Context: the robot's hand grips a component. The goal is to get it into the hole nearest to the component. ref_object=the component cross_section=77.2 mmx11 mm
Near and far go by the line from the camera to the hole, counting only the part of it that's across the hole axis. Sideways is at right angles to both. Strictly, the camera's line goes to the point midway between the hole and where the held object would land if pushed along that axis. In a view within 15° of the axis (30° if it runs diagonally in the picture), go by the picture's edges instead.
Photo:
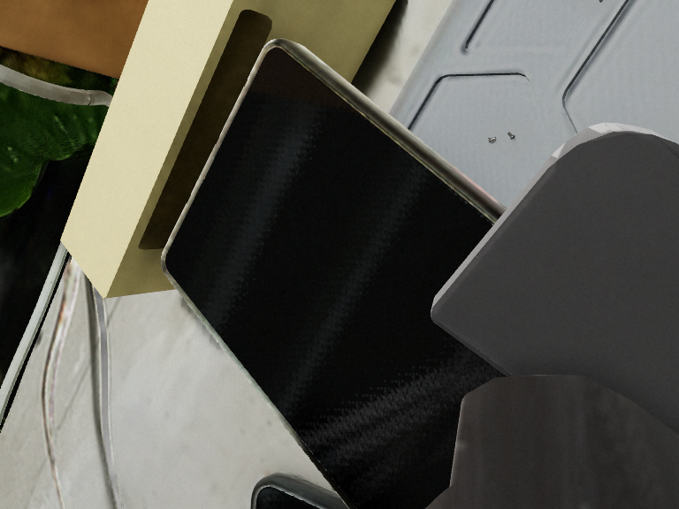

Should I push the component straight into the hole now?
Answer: Yes. It's lined up and straight, so push it straight in.
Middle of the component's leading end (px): (219, 158)
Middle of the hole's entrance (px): (201, 142)
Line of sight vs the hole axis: 48.0°
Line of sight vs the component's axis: 50.3°
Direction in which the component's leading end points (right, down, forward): [-0.64, -0.64, 0.43]
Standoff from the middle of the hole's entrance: 8.9 mm
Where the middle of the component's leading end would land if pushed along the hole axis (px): (202, 141)
